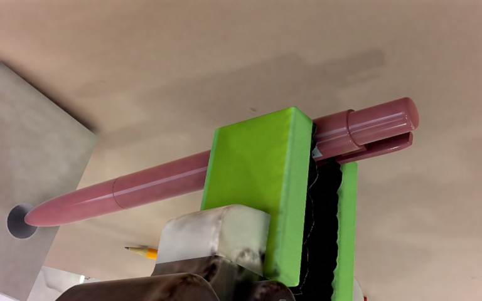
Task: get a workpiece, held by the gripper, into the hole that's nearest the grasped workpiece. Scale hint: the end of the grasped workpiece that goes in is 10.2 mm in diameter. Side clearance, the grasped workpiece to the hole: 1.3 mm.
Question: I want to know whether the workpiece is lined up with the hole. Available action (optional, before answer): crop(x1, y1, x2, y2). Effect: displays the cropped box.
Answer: crop(0, 170, 130, 300)
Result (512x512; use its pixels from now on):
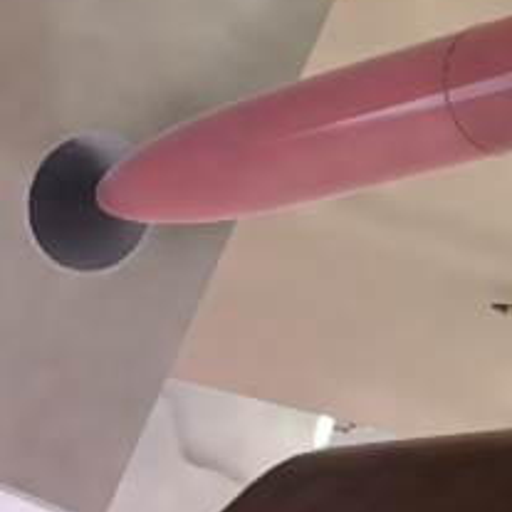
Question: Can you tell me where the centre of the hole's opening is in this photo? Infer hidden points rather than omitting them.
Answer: [91, 202]
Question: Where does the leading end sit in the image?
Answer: [111, 195]
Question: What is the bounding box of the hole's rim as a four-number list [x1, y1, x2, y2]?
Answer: [28, 135, 151, 271]
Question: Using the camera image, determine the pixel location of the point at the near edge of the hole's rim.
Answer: [28, 204]
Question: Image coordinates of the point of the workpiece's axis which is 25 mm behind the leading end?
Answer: [270, 151]
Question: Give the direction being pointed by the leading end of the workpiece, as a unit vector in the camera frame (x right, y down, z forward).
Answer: [-0.78, 0.23, 0.59]
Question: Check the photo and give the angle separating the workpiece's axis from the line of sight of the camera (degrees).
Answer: 31 degrees
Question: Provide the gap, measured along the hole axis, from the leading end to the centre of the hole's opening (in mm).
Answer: 6 mm
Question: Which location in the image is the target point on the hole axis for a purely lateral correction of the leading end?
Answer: [127, 202]
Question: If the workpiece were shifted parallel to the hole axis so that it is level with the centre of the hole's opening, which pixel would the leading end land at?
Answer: [75, 196]
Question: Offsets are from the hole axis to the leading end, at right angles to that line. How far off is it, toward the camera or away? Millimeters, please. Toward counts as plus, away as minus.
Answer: +2 mm
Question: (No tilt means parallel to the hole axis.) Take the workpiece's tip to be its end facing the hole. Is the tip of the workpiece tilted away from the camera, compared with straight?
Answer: Yes
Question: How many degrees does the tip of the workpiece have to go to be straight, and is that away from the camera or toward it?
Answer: 3°, toward the camera
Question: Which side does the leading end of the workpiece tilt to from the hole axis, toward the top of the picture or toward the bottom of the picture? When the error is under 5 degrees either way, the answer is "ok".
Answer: down
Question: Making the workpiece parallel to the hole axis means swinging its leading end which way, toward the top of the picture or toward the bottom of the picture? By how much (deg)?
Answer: up, 8 degrees
